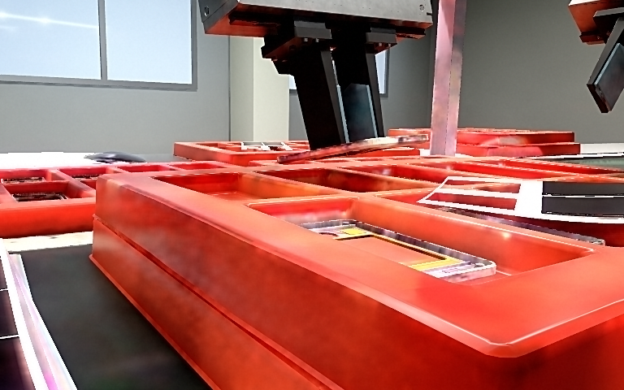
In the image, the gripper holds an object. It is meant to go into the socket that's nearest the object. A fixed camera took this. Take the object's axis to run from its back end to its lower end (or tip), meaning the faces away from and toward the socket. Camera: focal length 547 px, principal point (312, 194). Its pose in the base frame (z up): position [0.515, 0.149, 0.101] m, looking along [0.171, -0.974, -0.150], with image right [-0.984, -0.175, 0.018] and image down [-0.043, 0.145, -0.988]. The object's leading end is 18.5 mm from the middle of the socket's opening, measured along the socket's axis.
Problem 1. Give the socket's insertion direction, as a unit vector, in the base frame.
[0.00, 0.00, -1.00]

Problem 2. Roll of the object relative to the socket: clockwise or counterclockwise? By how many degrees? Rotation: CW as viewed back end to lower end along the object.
3 degrees counterclockwise

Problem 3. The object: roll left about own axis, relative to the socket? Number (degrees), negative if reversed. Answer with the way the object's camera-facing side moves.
-3

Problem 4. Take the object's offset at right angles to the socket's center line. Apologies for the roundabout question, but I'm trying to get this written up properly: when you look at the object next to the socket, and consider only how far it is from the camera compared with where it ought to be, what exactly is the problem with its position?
It's too close to the camera

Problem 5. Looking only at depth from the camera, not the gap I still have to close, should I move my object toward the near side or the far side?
Toward the far side.

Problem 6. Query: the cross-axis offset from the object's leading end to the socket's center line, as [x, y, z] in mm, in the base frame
[9.2, -21.2, 0.0]

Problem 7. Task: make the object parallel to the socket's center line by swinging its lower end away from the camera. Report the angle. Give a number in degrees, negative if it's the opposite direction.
6

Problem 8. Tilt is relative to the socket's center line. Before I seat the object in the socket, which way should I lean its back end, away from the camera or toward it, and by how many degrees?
Toward the camera, by 6 degrees.

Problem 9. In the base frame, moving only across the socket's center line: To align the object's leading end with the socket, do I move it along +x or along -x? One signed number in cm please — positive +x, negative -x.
0.92

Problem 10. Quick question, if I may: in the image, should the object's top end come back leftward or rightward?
It should come back 9° rightward.

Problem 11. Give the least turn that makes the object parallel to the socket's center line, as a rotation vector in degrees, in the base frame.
[-5, -9, 0]
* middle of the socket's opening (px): (337, 178)
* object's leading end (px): (348, 154)
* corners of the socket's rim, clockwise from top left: (251, 171), (322, 167), (441, 187), (358, 194)
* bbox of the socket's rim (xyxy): [251, 167, 441, 194]
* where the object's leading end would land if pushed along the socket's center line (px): (347, 183)
